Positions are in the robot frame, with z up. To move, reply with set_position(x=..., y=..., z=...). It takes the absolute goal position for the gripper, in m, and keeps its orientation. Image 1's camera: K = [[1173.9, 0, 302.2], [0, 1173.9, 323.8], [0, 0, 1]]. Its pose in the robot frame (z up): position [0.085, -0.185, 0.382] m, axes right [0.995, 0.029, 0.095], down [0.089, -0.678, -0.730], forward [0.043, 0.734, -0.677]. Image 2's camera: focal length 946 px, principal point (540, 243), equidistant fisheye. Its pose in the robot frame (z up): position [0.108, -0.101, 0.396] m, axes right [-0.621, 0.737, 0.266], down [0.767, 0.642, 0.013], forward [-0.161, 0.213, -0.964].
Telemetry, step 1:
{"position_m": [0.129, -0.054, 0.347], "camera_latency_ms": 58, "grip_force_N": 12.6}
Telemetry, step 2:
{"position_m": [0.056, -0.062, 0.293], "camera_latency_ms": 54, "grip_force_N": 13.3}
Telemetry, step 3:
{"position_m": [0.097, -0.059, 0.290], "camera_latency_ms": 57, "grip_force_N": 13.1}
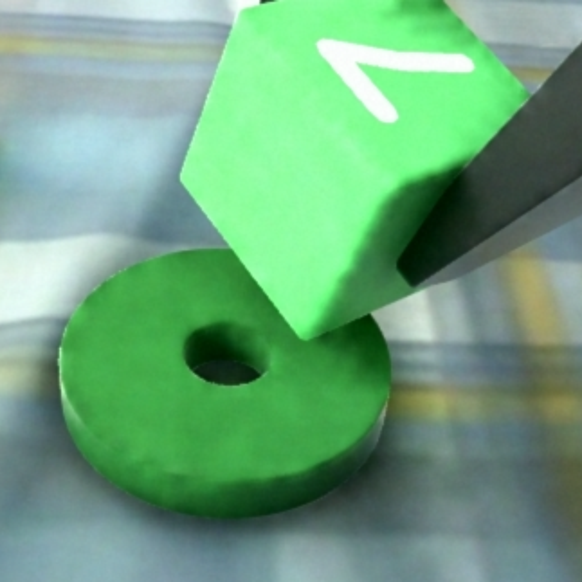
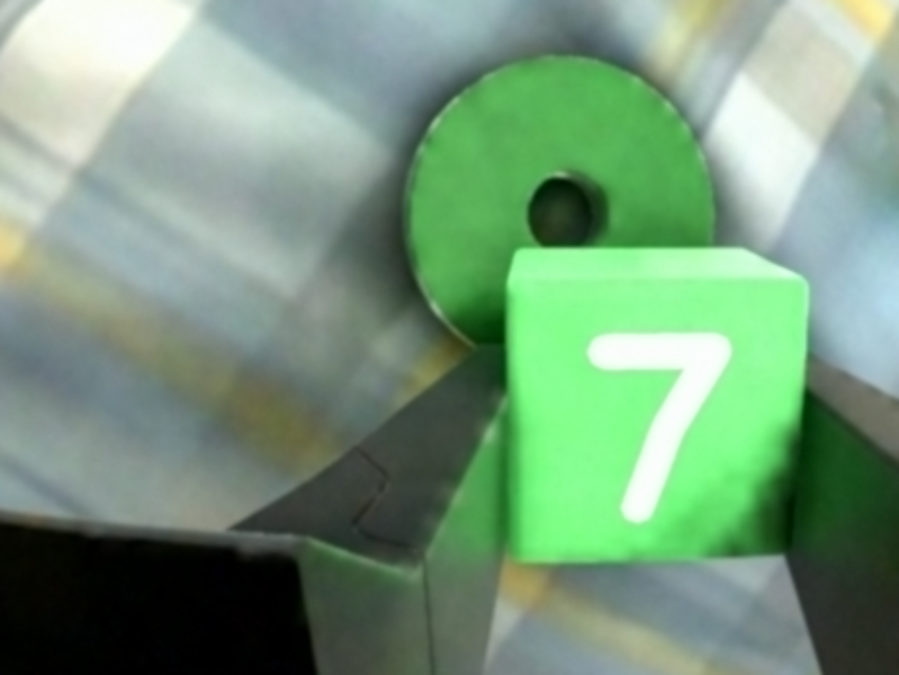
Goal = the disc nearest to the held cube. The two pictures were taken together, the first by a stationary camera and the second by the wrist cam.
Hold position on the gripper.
set_position(x=0.097, y=-0.059, z=0.290)

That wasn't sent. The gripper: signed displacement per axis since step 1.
[-0.032, -0.005, -0.057]

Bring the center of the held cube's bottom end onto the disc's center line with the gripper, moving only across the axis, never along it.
set_position(x=0.086, y=-0.076, z=0.290)
